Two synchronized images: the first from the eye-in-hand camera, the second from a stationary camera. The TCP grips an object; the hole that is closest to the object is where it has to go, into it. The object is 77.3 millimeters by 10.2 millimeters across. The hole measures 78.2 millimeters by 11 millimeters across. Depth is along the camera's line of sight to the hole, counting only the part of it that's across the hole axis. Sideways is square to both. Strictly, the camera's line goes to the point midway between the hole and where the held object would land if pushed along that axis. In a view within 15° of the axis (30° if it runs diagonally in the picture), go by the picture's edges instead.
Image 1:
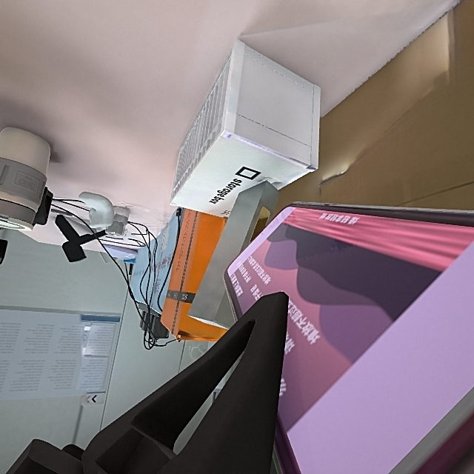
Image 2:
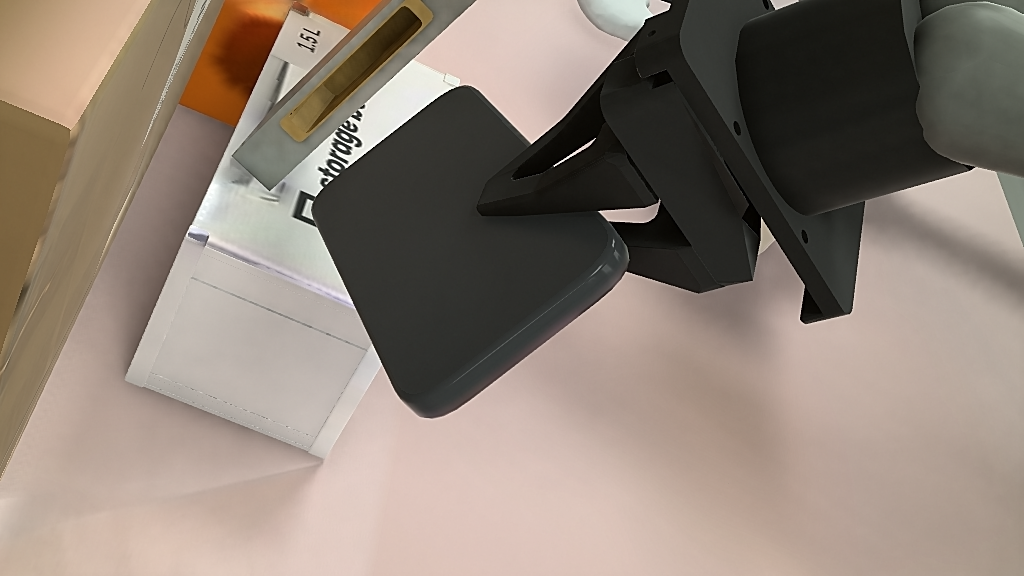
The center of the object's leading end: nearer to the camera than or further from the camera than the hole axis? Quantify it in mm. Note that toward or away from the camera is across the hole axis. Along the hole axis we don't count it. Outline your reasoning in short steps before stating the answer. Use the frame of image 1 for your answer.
Image 1: leading end at [259, 240], hole at [253, 246]
Image 2: leading end at [390, 146], hole at [353, 72]
Let g be the gap along the axis, d the offset away from image 1's camera, and s the offset downward in image 1
s ≈ -3.6 mm
In image 1 it looks 5.0 mm out along the axis: 0.65 g + 0.76 d + 0.01 s = 5.0
In image 2 it looks 28.1 mm across the axis (right is positive): -0.87 d - 0.5 s = 28.1
Solving: g = 43.1 mm, d = -30.2 mm
Answer: nearer, 30.2 mm
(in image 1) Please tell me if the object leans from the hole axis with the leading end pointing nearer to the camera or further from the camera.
further
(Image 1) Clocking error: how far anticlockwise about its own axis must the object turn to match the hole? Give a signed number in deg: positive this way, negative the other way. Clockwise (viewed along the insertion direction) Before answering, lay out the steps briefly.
Across its leading end, its midline runs from [232, 268] to [286, 212]
Matched to the hole, that would run from [238, 273] to [279, 207]
So it's rolled about 12° clockwise
Answer: 12
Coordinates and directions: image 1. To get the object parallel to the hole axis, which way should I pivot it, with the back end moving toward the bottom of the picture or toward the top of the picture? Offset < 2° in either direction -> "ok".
up
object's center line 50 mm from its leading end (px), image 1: [278, 255]
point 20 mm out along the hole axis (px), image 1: [267, 243]
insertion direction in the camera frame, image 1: [-0.59, 0.13, 0.80]
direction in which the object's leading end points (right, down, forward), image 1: [-0.14, -0.16, 0.98]
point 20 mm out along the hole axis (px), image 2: [336, 93]
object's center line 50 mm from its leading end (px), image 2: [422, 192]
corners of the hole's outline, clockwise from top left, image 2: [287, 116], [404, 3], [424, 24], [306, 135]
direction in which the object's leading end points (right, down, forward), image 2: [-0.30, -0.41, 0.86]
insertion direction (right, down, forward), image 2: [0.24, -0.55, 0.80]
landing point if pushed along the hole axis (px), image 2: [423, 96]
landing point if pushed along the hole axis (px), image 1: [227, 246]
